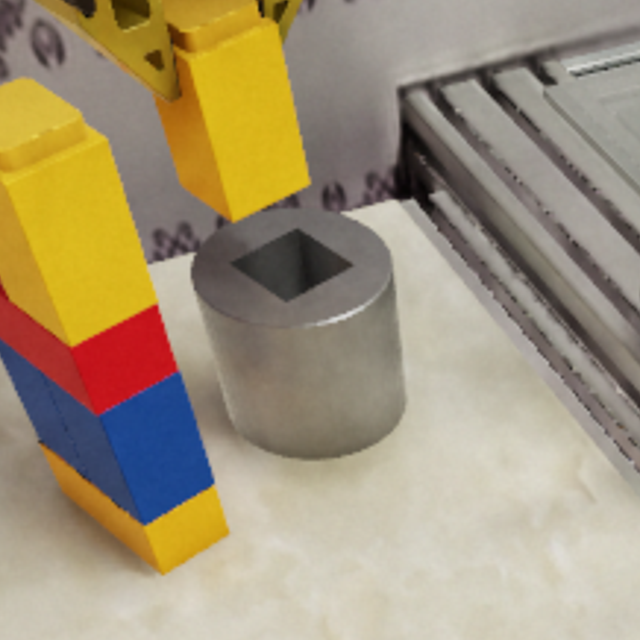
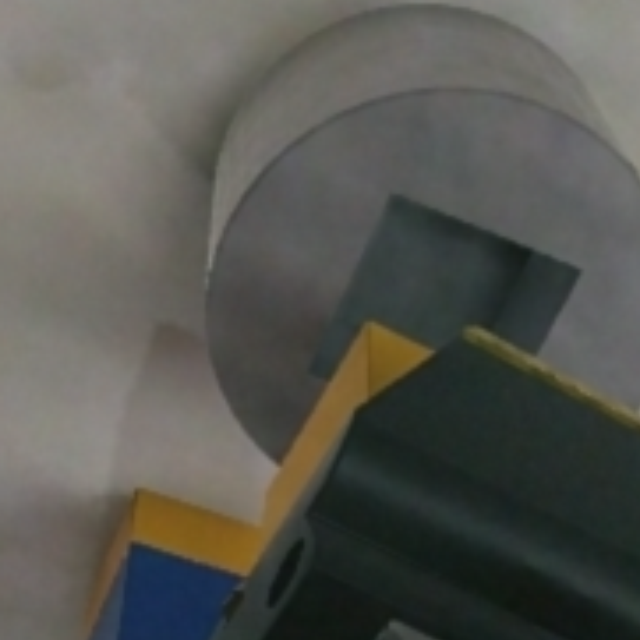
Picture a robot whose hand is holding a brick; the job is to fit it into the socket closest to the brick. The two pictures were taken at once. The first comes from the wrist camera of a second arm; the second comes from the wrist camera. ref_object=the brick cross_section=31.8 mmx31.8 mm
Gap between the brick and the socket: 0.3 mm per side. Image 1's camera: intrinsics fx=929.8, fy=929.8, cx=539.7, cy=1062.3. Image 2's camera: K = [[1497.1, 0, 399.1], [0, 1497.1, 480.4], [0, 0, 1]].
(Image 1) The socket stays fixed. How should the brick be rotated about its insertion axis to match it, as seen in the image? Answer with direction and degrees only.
counterclockwise 4 degrees
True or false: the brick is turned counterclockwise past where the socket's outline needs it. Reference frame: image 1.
False
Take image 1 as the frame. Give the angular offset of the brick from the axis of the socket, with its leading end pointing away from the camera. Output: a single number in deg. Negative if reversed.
-1
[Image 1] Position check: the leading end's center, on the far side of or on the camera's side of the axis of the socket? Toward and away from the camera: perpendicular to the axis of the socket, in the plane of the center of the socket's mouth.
camera's side
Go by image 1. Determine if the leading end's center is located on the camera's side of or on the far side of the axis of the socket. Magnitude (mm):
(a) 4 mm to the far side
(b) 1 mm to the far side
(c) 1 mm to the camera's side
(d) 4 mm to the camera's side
d
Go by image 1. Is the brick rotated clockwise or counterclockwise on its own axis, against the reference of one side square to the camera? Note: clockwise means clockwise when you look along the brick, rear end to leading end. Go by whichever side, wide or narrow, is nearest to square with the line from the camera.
counterclockwise
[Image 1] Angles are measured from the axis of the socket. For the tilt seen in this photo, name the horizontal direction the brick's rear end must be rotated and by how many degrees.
Right, 3°
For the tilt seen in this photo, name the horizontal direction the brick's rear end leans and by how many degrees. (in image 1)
Left, 3°
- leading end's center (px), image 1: (245, 185)
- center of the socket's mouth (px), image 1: (292, 264)
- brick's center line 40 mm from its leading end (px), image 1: (201, 16)
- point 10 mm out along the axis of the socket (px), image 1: (285, 231)
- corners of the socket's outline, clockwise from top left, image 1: (228, 263), (297, 227), (355, 265), (286, 302)
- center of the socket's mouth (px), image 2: (443, 322)
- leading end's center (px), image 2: (413, 455)
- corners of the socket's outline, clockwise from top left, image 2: (390, 191), (584, 269), (490, 440), (306, 373)
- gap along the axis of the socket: 25 mm
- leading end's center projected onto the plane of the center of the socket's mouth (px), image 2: (399, 373)
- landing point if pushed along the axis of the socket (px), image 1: (264, 273)
